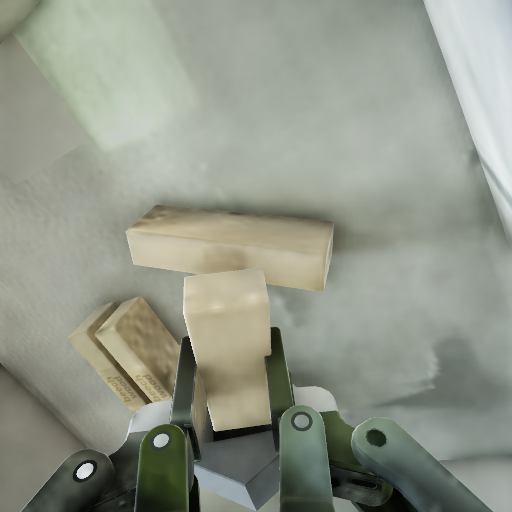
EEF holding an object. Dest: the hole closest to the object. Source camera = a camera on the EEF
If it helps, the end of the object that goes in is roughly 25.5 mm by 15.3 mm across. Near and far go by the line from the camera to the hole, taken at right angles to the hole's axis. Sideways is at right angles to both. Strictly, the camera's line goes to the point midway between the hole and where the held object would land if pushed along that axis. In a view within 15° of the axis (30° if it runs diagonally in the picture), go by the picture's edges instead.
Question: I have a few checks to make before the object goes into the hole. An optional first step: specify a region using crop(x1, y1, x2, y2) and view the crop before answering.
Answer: crop(100, 240, 330, 470)
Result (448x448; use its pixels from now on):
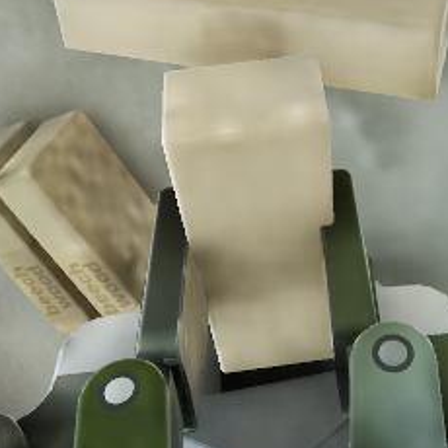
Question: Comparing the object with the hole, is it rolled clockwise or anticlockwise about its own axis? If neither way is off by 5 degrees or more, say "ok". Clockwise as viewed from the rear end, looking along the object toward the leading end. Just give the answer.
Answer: ok
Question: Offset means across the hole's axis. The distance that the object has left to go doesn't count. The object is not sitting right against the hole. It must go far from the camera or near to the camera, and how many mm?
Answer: Far from the camera, by 1 mm.
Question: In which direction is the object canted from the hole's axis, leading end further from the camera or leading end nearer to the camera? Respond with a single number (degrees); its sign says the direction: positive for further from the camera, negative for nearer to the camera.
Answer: 2.2
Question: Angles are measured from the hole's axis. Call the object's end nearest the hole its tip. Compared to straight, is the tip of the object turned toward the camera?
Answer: No
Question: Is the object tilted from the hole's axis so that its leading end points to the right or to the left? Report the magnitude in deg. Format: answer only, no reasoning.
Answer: left, 3.9 degrees
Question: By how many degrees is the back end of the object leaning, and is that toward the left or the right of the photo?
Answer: 3.9°, toward the right.
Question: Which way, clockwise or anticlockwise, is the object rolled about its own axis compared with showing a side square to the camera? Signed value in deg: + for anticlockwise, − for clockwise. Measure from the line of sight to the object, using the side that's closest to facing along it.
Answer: -6.0
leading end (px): [277, 332]
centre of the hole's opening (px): [268, 336]
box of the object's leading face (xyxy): [219, 293, 339, 375]
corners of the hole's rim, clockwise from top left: [199, 307], [330, 281], [344, 368], [201, 397]
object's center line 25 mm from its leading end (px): [265, 271]
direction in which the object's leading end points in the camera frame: [0.07, 0.74, 0.67]
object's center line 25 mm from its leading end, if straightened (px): [255, 271]
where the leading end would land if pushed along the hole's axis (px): [279, 337]
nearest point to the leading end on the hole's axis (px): [266, 331]
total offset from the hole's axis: 2 mm
